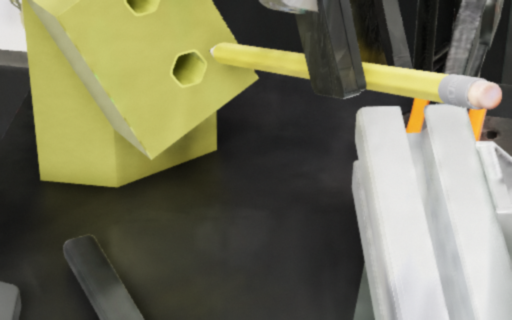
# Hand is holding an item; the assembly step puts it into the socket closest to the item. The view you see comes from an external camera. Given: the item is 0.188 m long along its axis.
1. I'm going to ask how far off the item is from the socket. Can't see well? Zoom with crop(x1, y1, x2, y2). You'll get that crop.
crop(150, 0, 280, 130)
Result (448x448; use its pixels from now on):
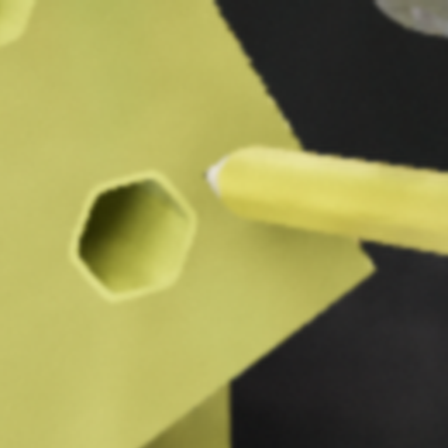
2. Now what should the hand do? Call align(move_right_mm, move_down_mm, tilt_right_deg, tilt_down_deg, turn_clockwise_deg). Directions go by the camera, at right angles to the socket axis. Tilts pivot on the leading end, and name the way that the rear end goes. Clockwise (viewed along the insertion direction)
align(-7.9, 5.6, 2, 11, 0)
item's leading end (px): (205, 174)
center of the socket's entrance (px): (133, 236)
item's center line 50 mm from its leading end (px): (397, 205)
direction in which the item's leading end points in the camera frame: [-0.38, -0.12, 0.92]
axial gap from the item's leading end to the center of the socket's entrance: 0.3 mm
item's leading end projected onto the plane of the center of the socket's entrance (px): (204, 174)
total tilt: 11°
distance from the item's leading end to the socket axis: 9.7 mm
